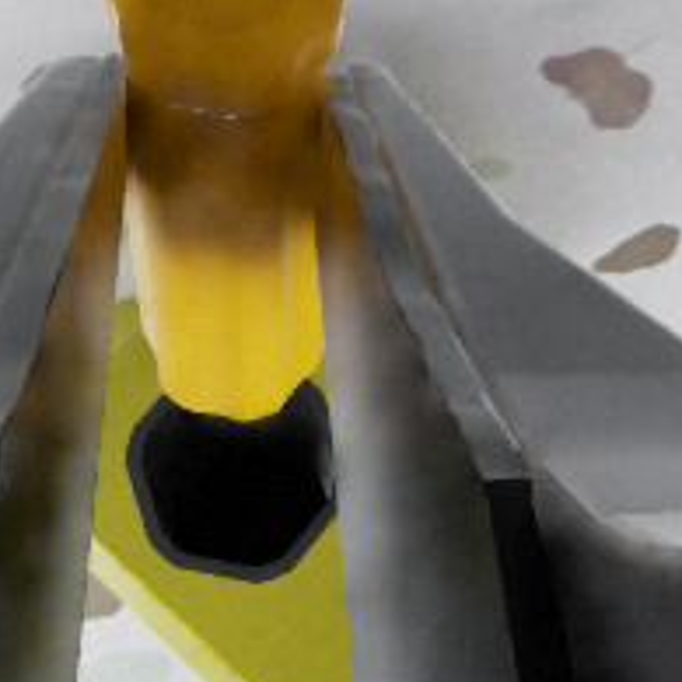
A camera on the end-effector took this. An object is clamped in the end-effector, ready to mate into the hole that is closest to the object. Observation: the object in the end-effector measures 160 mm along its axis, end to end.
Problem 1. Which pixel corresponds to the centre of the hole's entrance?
[237, 465]
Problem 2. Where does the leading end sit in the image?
[234, 340]
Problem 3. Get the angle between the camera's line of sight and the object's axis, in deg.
22°
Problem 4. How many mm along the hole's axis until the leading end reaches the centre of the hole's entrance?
Can't tell exactly from nearly end-on: roughly 22 to 45 mm. A look from the side would settle it.
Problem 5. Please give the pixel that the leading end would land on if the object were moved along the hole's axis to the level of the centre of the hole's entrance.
[254, 433]
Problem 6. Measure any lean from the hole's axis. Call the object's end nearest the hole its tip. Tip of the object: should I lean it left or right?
Right.
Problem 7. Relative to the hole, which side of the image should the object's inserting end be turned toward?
Right
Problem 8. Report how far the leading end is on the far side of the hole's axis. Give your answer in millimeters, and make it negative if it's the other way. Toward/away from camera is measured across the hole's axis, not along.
+3
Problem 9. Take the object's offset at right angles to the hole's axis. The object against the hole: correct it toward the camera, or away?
toward the camera
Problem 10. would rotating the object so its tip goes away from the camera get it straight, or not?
yes
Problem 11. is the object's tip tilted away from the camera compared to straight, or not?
no
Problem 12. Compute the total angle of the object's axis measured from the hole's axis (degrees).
5°
